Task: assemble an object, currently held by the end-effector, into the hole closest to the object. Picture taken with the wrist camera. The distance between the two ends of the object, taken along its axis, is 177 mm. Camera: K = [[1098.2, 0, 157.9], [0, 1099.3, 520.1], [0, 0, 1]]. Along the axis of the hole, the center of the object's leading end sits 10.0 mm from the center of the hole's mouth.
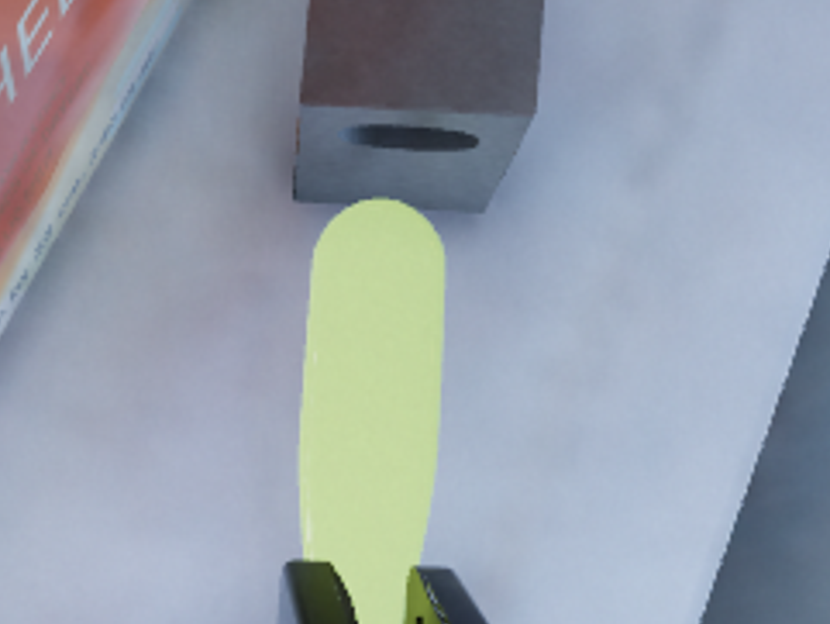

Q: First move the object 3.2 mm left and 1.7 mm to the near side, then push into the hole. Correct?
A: No. That move goes the wrong way. Move the object 3.2 mm right and 1.7 mm to the near side. Then slide it straight in.
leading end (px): (383, 200)
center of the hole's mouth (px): (408, 138)
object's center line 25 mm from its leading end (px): (372, 346)
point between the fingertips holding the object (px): (358, 621)
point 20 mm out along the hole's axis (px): (398, 255)
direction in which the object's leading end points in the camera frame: [0.10, -0.99, 0.10]
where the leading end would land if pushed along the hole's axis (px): (388, 142)
